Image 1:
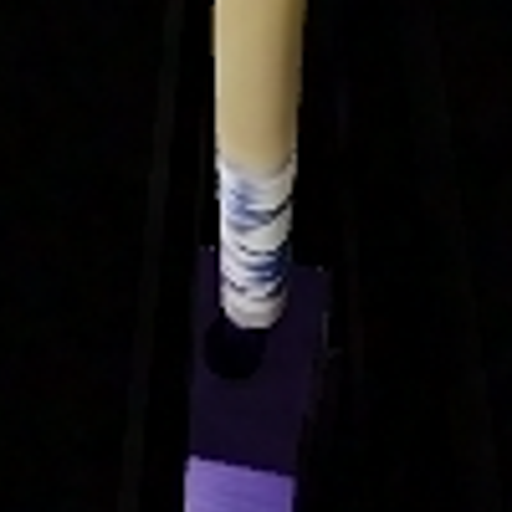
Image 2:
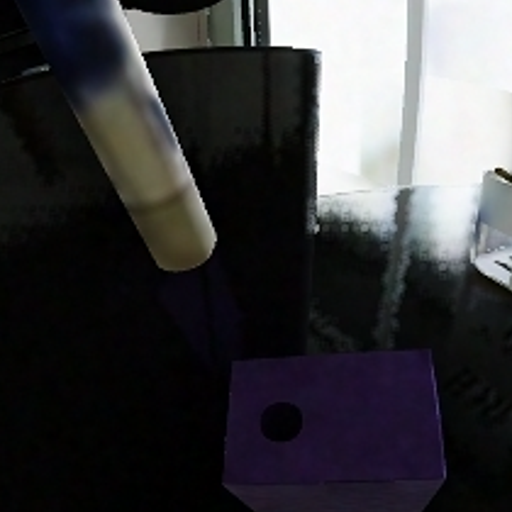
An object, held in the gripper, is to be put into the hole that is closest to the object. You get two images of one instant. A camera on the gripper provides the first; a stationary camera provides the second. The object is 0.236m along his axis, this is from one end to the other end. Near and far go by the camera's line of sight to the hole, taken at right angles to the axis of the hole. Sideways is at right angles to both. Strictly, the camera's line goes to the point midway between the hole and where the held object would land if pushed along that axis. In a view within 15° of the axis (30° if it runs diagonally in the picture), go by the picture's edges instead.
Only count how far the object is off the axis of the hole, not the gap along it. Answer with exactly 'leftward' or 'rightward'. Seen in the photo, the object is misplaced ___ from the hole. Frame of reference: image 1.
rightward
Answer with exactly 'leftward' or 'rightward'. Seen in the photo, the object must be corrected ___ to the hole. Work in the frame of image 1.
leftward
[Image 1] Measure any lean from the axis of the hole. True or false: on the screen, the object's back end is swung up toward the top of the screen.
False
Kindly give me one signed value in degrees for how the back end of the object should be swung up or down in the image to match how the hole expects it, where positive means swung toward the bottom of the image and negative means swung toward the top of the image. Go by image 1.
-4.9°
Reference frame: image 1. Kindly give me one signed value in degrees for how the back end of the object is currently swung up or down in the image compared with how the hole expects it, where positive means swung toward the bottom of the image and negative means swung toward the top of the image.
+4.9°
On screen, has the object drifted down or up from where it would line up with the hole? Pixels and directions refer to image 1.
Down
